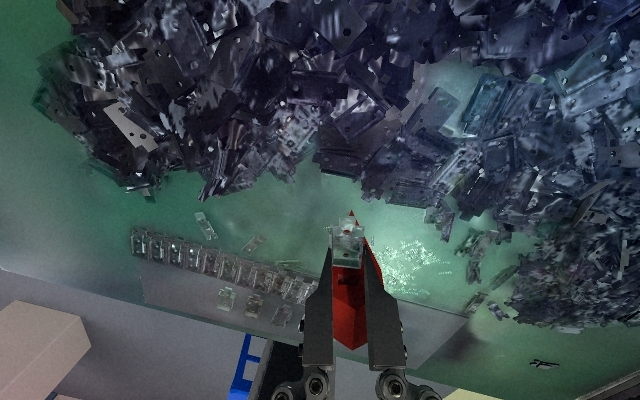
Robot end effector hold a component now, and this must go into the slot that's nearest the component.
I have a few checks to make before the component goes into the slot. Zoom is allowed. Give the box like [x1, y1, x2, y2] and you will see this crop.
[280, 200, 400, 320]
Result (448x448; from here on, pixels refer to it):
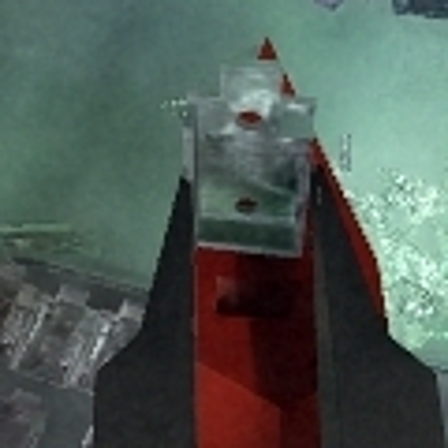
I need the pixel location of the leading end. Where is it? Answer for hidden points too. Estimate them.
(245, 235)
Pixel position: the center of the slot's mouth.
(276, 299)
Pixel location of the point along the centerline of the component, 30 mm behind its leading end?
(249, 113)
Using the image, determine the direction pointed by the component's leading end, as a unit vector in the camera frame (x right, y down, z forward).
[0.05, 0.76, 0.65]
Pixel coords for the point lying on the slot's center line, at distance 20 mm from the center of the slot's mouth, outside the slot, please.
(282, 209)
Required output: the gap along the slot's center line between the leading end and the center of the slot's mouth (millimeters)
8.9 mm
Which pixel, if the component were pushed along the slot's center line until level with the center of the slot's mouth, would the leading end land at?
(244, 273)
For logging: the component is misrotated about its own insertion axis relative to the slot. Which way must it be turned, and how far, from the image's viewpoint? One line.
counterclockwise 5 degrees
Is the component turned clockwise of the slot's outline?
Yes.
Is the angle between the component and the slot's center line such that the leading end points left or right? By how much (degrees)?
0 deg
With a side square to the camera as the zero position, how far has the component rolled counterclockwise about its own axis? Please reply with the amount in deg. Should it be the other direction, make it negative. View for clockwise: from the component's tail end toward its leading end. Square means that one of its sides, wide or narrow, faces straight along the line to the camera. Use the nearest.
-4
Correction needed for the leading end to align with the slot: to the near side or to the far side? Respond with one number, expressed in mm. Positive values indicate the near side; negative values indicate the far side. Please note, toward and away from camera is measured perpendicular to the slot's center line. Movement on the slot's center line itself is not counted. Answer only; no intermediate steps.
5.0
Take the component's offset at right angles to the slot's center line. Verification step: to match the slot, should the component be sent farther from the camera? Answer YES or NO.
NO
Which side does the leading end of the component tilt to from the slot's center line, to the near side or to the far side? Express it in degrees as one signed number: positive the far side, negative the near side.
10
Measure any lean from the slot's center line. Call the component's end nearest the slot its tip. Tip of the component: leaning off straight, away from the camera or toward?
Away
